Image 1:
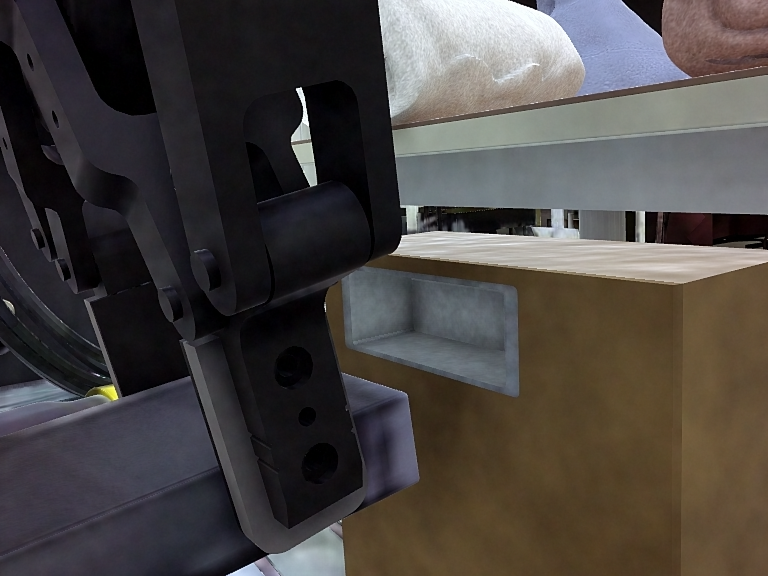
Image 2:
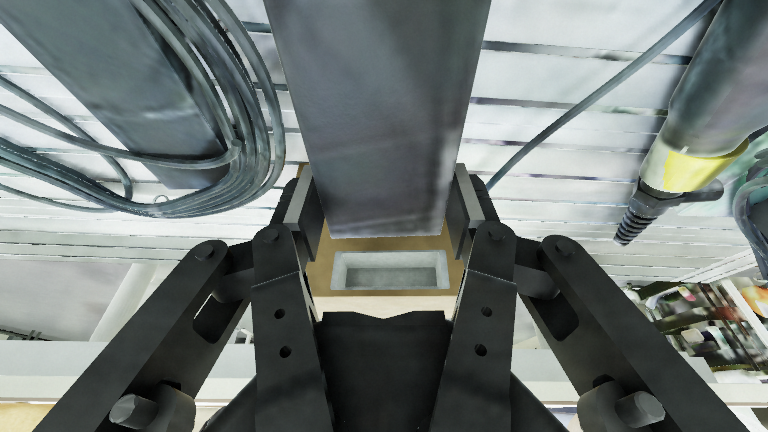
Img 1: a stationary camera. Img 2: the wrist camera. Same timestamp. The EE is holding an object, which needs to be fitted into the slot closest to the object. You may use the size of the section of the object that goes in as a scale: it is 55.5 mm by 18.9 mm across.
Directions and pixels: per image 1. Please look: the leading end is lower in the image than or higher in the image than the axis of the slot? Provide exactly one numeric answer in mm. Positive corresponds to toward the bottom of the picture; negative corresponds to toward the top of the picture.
14.3

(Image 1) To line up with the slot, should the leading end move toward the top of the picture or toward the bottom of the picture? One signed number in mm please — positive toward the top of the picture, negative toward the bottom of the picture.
14.3

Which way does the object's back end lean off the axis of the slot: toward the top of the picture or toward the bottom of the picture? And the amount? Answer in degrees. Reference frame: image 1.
6° down

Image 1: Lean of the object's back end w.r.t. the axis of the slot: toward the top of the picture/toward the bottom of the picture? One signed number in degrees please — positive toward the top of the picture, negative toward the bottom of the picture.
-6

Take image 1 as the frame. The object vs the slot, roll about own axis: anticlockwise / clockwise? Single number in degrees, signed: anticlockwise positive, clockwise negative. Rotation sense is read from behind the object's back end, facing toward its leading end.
1

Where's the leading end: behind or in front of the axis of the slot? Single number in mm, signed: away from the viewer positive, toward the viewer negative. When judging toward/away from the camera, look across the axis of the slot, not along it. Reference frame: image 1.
3.6

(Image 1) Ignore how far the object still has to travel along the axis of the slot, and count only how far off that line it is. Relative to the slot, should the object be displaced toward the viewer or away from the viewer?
Toward the viewer

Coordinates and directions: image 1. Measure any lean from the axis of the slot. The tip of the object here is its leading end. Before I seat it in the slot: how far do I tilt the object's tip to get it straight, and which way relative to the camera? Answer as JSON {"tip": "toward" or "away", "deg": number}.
{"tip": "away", "deg": 2}
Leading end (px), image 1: [337, 407]
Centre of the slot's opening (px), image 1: [417, 321]
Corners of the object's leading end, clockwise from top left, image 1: [270, 348], [409, 391], [422, 483], [284, 419]
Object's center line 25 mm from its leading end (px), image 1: [235, 449]
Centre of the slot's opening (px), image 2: [389, 269]
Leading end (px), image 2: [385, 222]
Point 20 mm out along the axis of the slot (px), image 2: [388, 252]
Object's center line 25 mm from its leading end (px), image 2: [382, 187]
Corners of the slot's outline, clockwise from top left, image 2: [340, 253], [439, 251], [443, 286], [337, 287]
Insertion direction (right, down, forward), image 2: [0.05, 0.57, 0.82]
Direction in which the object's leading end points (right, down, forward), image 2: [0.06, 0.65, 0.76]
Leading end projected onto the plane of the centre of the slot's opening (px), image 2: [387, 246]
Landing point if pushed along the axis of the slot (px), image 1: [424, 382]

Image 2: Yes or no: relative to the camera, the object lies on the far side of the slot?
Yes

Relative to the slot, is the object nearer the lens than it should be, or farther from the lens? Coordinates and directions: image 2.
Farther
